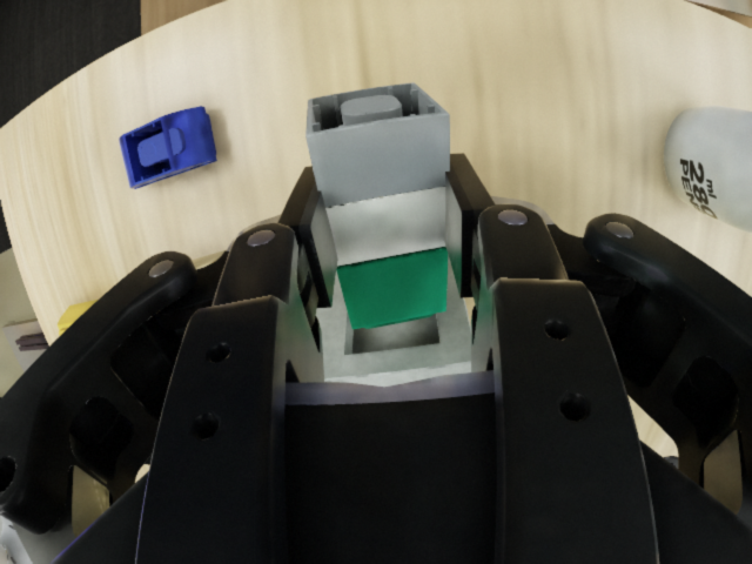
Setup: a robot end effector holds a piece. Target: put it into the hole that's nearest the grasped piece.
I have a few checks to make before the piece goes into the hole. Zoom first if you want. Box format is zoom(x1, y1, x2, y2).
zoom(210, 80, 580, 450)
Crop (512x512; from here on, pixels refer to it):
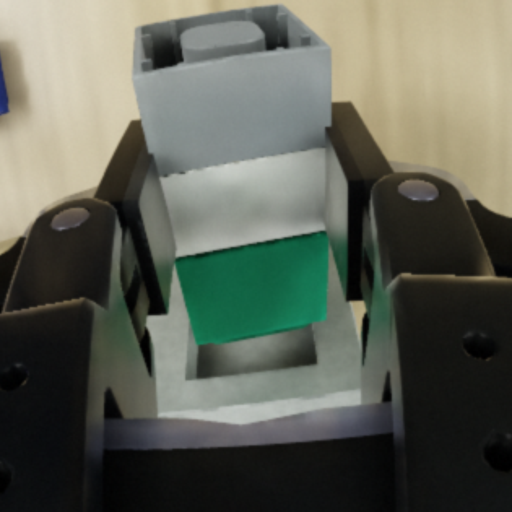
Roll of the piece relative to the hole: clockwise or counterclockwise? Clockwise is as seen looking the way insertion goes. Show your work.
Across its leading end, its midline runs from (202, 308) to (301, 289)
Matched to the hole, that would run from (201, 303) to (302, 295)
So it's rolled about 9° counterclockwise
Final answer: counterclockwise
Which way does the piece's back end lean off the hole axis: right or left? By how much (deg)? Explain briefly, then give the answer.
Leading end at (251, 299)
50 mm back along its center line: (232, 128)
If it were straight, that would be at (209, 131)
The difference has a component of 22.6 px right
At about 4.99 px/mm, that's 22.6 / 4.99 = 4.5 mm
Its back end leans asin(4.5 / 50) = 5° that way, so its leading end points left
Final answer: 5° right
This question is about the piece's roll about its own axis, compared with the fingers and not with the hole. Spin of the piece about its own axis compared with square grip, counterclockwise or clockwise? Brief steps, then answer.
Across its leading end, its midline runs from (202, 308) to (301, 289)
Square in the fingers, that would run from (201, 302) to (302, 295)
So it's rolled about 9° counterclockwise
Final answer: counterclockwise
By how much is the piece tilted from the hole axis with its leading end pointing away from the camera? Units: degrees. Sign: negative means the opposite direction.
1
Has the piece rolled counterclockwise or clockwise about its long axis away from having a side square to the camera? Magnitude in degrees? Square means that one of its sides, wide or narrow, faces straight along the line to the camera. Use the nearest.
6° counterclockwise
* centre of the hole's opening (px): (249, 321)
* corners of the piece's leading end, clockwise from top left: (196, 274), (288, 257), (314, 326), (208, 348)
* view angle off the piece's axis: 43°
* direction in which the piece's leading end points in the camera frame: [0.11, 0.71, 0.70]
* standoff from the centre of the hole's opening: 10.9 mm
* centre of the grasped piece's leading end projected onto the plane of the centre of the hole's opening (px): (258, 325)
